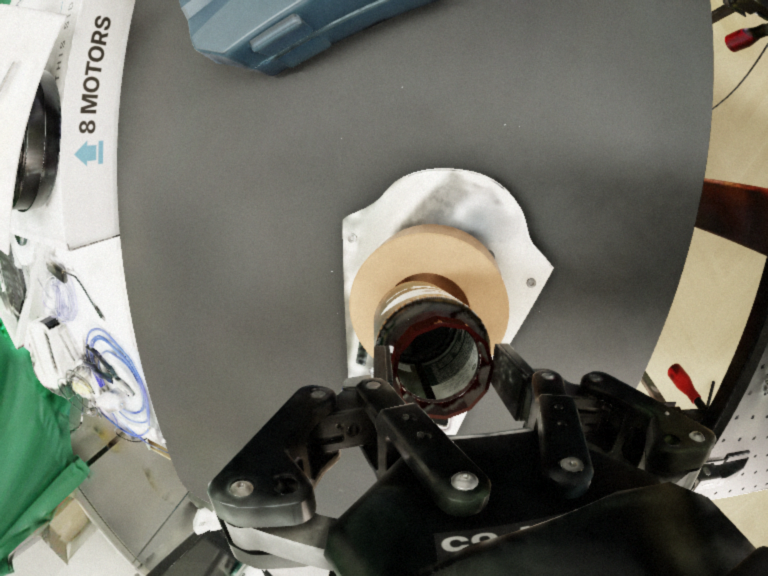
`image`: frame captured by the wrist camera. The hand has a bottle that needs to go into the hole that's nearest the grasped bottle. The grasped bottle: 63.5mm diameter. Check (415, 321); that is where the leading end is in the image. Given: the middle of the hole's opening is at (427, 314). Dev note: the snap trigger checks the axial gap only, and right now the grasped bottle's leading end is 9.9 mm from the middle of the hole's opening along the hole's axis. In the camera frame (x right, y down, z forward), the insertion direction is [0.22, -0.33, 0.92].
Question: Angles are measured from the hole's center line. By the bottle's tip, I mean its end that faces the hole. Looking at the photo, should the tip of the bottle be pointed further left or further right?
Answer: It should be pointed further right.
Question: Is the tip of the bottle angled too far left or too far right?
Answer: Too far left
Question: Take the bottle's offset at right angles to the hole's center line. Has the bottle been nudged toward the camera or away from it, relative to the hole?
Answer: Away from it
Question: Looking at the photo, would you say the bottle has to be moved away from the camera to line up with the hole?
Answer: No
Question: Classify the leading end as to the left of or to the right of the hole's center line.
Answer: Left
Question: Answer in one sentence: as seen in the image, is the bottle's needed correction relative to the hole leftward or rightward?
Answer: Its needed correction is rightward.
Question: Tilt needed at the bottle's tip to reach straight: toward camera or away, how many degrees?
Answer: Toward, 16°
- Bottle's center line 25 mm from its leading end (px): (419, 329)
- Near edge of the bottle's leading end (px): (424, 283)
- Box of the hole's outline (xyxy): [385, 272, 470, 351]
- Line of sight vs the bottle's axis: 14 degrees
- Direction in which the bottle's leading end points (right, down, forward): [-0.03, -0.12, 0.99]
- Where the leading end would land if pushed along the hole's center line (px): (416, 316)
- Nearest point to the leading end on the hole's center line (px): (426, 319)
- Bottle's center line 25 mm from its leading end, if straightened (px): (410, 336)
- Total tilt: 19 degrees
